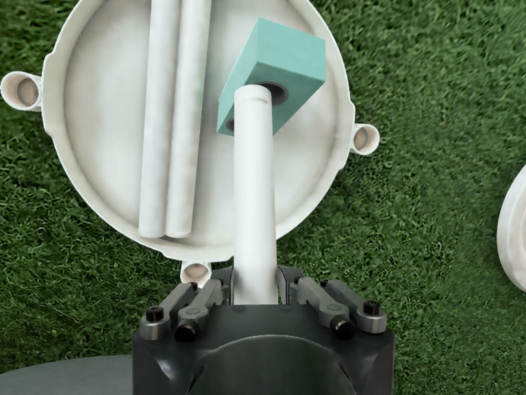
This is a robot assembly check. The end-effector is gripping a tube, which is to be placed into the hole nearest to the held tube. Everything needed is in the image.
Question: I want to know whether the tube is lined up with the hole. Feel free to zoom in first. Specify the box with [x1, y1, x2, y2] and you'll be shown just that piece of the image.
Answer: [190, 0, 400, 210]
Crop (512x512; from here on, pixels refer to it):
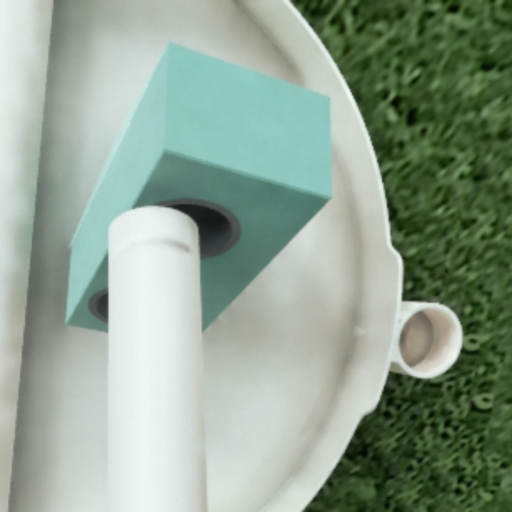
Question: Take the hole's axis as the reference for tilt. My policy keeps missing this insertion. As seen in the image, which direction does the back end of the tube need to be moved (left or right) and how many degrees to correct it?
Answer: Left, 3 degrees
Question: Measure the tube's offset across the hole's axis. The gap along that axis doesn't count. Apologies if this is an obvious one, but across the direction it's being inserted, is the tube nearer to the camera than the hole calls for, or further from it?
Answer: nearer
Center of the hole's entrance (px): (187, 231)
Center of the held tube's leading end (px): (153, 232)
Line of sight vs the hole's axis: 57°
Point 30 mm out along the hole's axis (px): (184, 311)
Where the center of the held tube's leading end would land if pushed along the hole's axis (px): (154, 216)
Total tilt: 3°
